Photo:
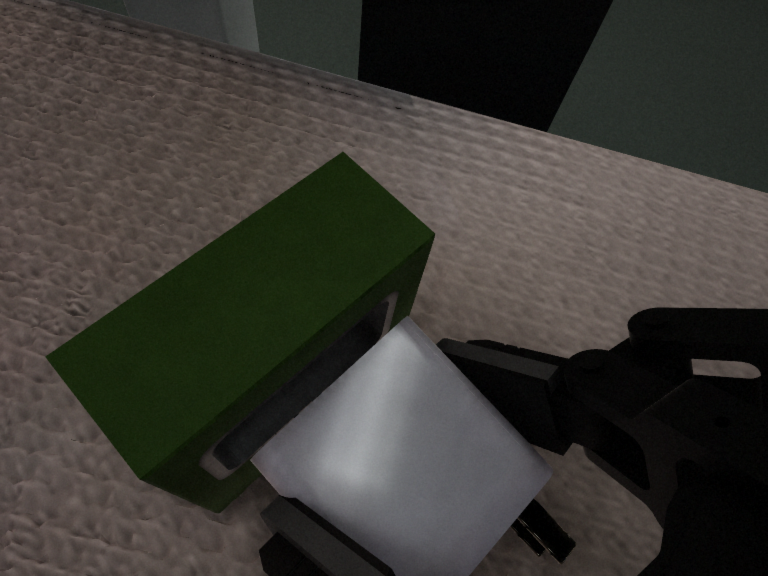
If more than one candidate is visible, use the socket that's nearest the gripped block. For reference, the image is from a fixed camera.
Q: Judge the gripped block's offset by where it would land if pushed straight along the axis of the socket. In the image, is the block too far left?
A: No
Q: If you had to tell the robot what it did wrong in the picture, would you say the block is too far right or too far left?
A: I'd say it's too far right.
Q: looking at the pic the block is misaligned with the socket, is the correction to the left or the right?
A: to the left
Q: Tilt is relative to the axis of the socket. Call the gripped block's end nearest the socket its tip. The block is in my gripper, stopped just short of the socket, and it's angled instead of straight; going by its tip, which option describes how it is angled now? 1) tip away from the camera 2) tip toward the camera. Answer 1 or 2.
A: 2
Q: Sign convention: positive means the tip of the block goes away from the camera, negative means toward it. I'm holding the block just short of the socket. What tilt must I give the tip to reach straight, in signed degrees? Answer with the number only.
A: 8
